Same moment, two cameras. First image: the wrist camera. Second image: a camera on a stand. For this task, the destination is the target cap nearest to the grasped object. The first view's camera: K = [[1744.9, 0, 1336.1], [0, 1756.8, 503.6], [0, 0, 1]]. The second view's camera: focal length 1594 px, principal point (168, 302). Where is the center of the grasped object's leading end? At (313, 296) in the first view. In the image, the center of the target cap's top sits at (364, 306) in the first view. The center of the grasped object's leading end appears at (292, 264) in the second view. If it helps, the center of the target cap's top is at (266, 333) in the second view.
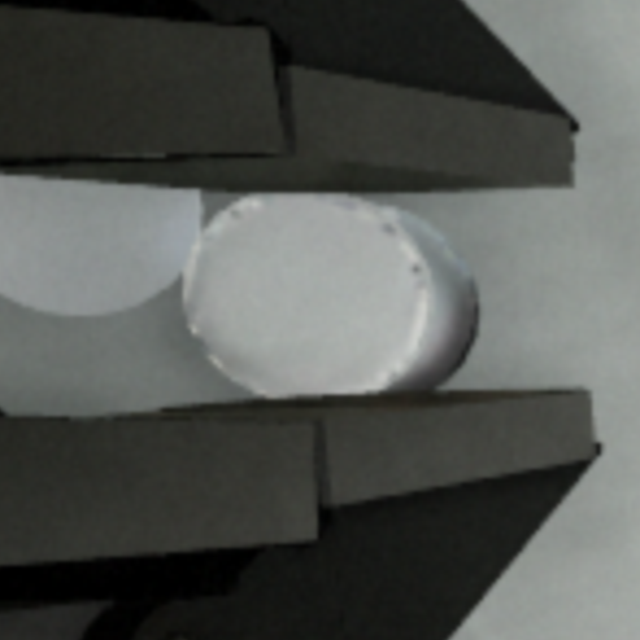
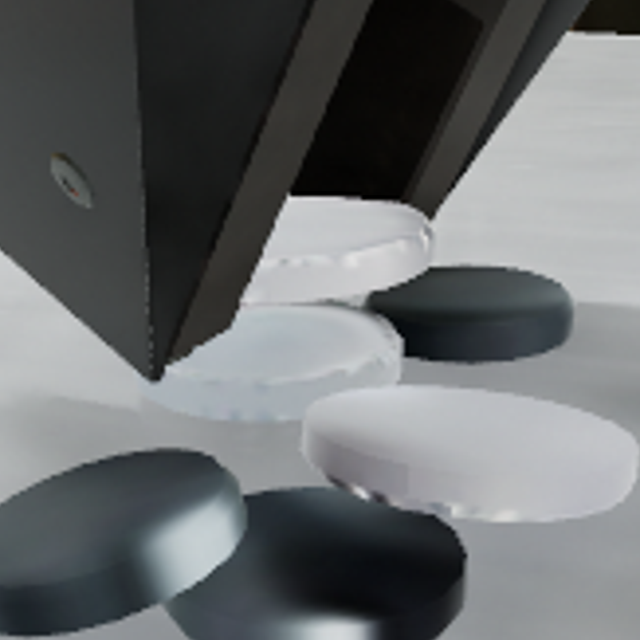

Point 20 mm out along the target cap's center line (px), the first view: (337, 313)
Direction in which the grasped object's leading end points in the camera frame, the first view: [-0.45, -0.14, 0.88]
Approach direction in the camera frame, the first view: [-0.39, -0.13, 0.91]
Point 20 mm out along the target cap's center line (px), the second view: (257, 54)
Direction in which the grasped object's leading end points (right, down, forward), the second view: [0.09, 0.96, 0.27]
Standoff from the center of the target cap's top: 6 mm
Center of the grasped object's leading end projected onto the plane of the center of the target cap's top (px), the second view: (294, 347)
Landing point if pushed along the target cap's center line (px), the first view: (322, 294)
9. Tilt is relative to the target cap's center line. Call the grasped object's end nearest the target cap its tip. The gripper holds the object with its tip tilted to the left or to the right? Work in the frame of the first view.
The tip is tilted to the left.
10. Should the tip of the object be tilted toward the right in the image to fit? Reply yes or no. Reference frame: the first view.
yes
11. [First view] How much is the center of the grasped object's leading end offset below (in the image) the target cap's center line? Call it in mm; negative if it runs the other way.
-1
